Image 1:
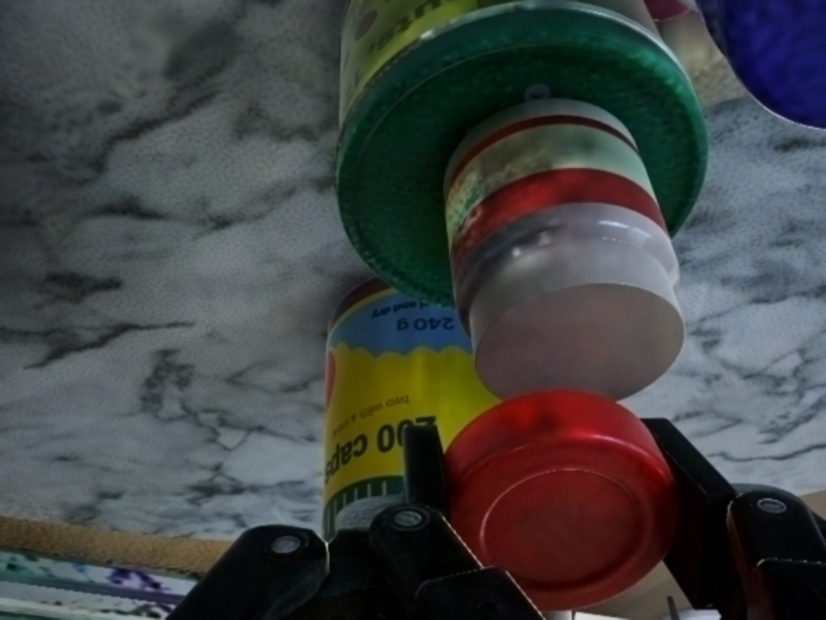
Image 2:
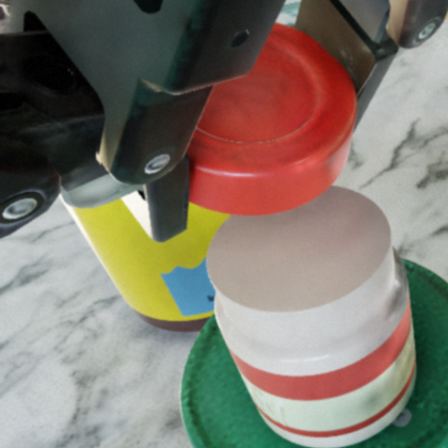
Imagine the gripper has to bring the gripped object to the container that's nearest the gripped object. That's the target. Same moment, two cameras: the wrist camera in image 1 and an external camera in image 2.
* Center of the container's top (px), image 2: (298, 240)
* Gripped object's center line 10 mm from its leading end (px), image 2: (248, 99)
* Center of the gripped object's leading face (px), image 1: (547, 482)

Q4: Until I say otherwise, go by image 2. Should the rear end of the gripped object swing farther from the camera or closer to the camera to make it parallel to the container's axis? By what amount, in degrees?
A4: 17.8 degrees farther

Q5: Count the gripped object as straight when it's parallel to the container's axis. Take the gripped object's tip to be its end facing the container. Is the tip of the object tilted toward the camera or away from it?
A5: away
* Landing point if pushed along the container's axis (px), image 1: (535, 414)

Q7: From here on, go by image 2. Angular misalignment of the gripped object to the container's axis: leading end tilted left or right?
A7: Left
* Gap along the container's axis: 16 mm
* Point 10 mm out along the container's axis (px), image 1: (589, 398)
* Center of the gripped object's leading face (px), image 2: (249, 133)
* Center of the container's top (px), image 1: (579, 354)
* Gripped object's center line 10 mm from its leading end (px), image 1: (557, 518)
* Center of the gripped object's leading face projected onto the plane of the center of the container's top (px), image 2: (266, 190)

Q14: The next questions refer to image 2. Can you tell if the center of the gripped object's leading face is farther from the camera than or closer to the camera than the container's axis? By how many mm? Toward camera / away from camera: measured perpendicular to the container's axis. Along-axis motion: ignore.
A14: 20 mm farther

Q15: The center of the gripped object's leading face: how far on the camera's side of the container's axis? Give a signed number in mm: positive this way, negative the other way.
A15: -20

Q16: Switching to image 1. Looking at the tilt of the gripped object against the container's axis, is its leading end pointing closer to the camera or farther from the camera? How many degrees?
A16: 19.7 degrees farther
